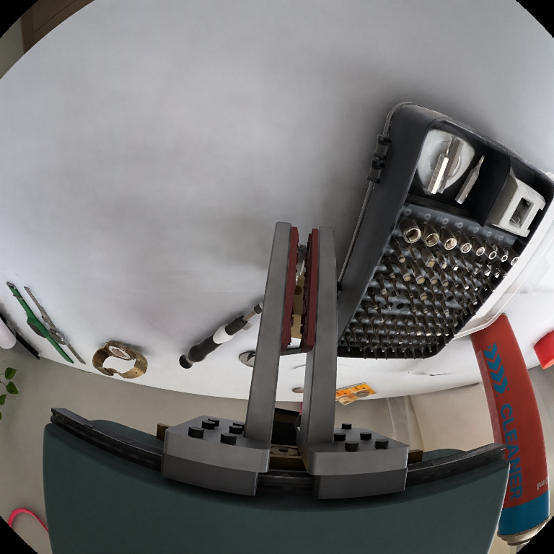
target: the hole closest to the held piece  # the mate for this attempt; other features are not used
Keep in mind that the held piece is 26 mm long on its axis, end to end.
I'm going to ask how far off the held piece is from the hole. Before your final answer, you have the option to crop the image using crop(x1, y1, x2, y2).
crop(220, 220, 320, 320)
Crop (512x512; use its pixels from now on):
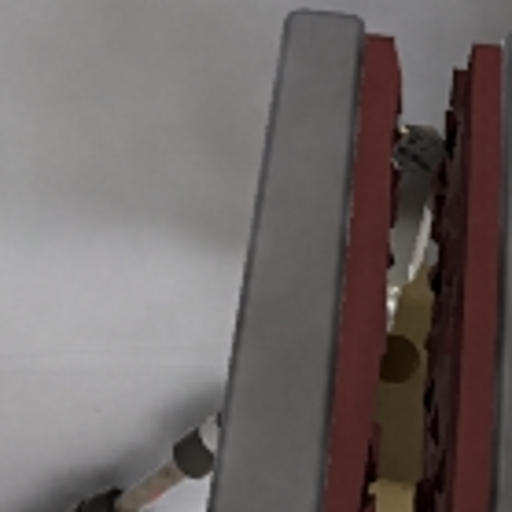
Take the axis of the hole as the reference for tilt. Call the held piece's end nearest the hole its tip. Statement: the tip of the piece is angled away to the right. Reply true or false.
true
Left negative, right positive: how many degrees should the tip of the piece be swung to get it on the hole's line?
-3°
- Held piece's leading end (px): (381, 316)
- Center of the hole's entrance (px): (393, 358)
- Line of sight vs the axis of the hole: 29°
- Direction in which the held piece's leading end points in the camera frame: [-0.05, 0.50, 0.87]
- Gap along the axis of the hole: 7.6 mm
